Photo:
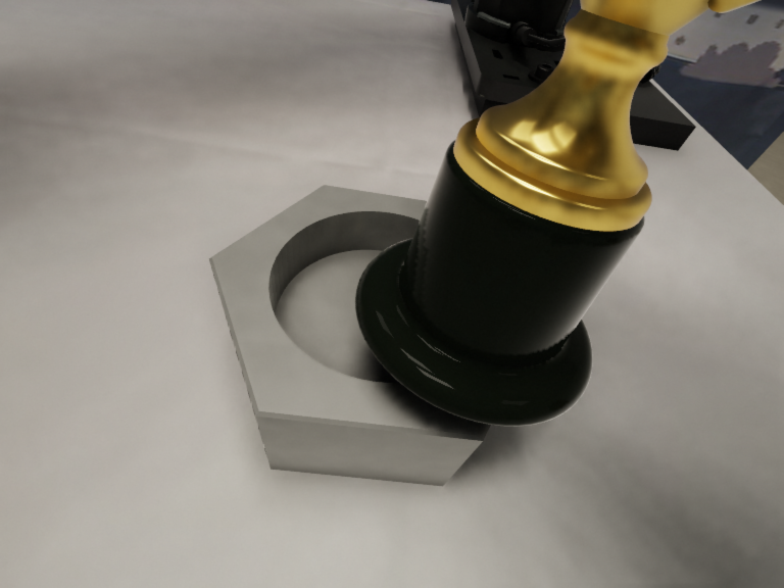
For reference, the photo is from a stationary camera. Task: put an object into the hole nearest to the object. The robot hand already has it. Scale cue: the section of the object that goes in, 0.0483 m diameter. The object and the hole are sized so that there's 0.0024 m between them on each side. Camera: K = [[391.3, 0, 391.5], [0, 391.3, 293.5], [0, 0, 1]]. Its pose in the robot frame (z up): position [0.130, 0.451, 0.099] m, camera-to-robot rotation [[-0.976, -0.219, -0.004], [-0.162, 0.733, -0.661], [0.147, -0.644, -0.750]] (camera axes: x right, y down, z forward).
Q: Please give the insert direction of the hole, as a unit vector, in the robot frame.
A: [0.00, 0.00, -1.00]
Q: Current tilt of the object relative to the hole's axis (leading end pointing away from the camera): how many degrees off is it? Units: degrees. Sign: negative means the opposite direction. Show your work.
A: If it were straight, the object would be seen about 42° from end-on
It's seen about 49° from end-on
Its top leans 49 - 42 = 7° further from the camera, so its leading end points nearer to the camera
So: -7
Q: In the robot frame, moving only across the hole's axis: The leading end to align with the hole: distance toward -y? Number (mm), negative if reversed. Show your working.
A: Move to the right ≈ -20.6 mm, along [-0.99, 0.13, 0.00]
Move further from the camera ≈ 9.0 mm, along [-0.13, -0.99, 0.00]
y: -20.6 × 0.13 + 9.0 × -0.99 = -11.6 mm
So: 11.6
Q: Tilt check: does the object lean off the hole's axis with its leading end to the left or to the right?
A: Left
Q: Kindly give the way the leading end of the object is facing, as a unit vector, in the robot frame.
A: [0.05, 0.12, -0.99]
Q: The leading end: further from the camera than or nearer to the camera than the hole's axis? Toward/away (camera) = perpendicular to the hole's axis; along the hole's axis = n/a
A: Nearer
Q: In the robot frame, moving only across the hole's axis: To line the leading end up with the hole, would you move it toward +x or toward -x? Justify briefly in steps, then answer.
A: Move to the right ≈ -20.6 mm, along [-0.99, 0.13, 0.00]
Move further from the camera ≈ 9.0 mm, along [-0.13, -0.99, 0.00]
x: -20.6 × -0.99 + 9.0 × -0.13 = 19.2 mm
So: +x
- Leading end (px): (472, 316)
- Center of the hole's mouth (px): (385, 281)
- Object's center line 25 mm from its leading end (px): (527, 210)
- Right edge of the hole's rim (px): (492, 317)
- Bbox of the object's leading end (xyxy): [354, 243, 589, 427]
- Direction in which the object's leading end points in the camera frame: [-0.21, 0.71, 0.67]
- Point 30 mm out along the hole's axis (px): (407, 170)
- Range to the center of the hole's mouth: 9.3 cm
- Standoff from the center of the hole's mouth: 8.2 mm
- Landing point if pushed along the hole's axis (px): (461, 338)
